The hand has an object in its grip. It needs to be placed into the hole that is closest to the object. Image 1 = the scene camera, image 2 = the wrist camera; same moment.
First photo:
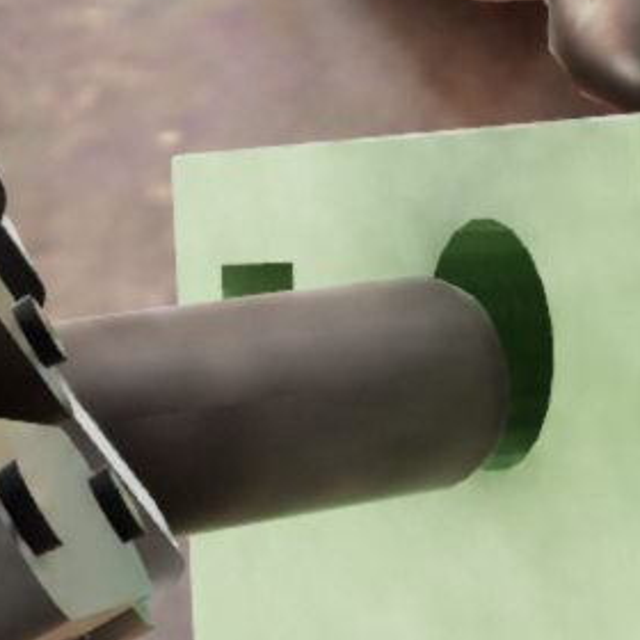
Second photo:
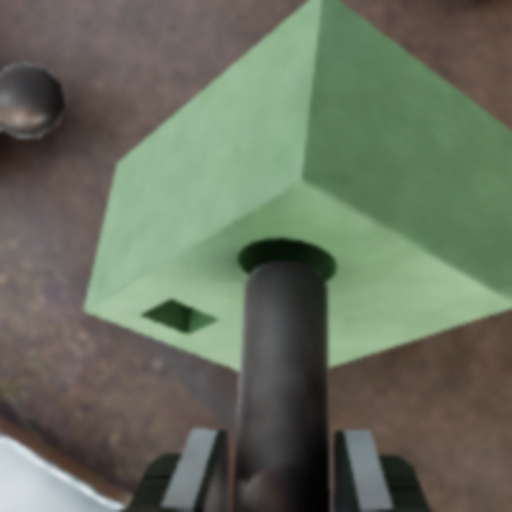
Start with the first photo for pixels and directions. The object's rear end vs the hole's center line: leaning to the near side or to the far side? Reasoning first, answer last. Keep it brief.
Leading end at [460, 376]
30 mm back along its center line: [140, 426]
If it were straight, that would be at [131, 398]
The difference has a component of 5.8 px to the near side
At about 5.3 px/mm, that's 5.8 / 5.3 = 1.1 mm
Its rear end leans asin(1.1 / 30) = 2° that way, so its leading end points to the far side
Final answer: Near side
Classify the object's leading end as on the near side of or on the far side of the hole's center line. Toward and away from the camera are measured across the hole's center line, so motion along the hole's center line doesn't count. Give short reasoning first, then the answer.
The first photo: leading end at [460, 376], hole at [488, 345]
The second photo: leading end at [286, 277], hole at [287, 264]
Let g be the gap along the axis, d the offset away from the first photo's camera, and s the offset downward in the first photo
s ≈ 2.4 mm
In the first photo it looks 2.5 mm out along the axis: 0.87 g + 0.5 d = 2.5
In the second photo it looks 0.1 mm across the axis (right is positive): -0.57 d + 0.82 s = 0.1
Solving: g = 1.0 mm, d = 3.3 mm
Final answer: Far side
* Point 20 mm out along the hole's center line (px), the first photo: [271, 358]
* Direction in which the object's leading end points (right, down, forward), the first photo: [0.86, -0.12, 0.50]
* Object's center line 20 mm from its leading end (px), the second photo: [284, 364]
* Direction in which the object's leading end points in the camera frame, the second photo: [0.03, -0.92, 0.40]
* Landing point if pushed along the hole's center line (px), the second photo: [286, 273]
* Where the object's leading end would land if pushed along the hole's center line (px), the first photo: [469, 375]
